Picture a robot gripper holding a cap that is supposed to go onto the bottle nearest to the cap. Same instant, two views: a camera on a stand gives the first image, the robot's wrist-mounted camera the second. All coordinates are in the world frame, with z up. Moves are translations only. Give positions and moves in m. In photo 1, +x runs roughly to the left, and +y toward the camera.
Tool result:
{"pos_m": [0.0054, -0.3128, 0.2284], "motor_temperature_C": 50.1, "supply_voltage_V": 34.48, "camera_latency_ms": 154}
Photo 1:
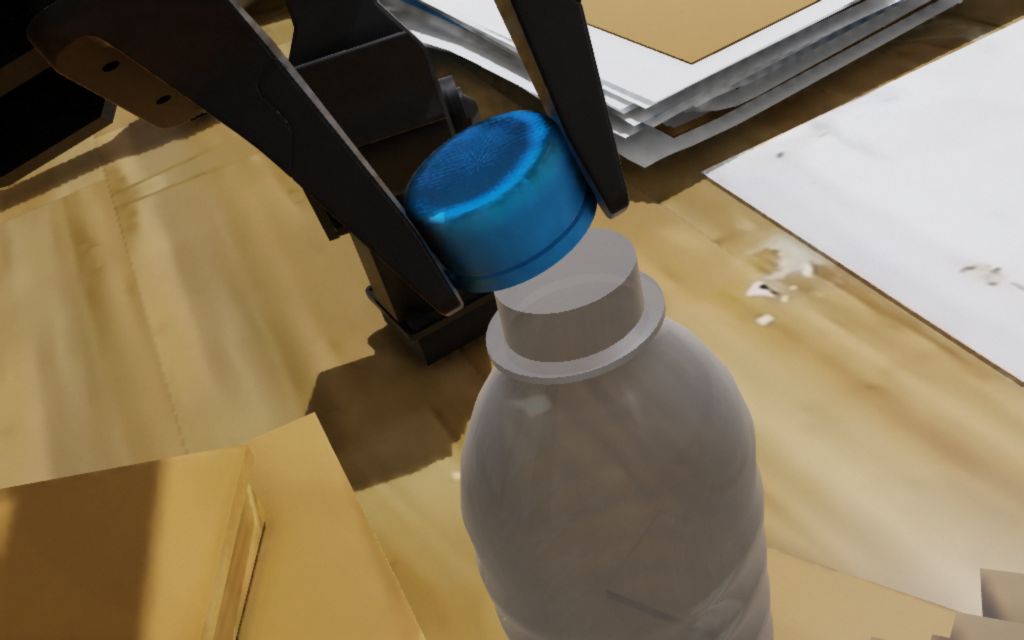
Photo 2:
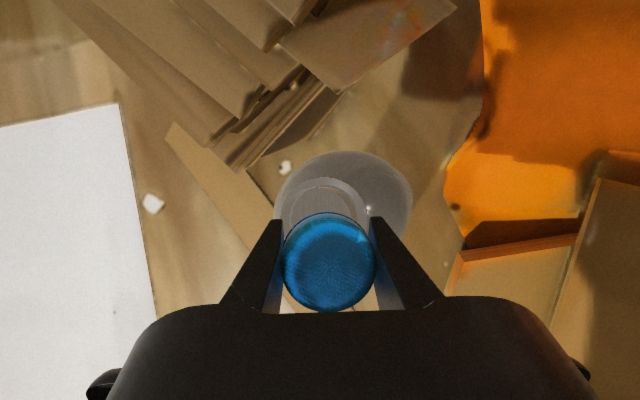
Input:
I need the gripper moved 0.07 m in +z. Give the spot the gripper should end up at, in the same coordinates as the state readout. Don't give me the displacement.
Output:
[0.0054, -0.3128, 0.2984]
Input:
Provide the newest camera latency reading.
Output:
154 ms
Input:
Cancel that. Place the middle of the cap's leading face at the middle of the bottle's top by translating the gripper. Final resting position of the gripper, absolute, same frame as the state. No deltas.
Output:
[-0.0022, -0.3035, 0.2243]
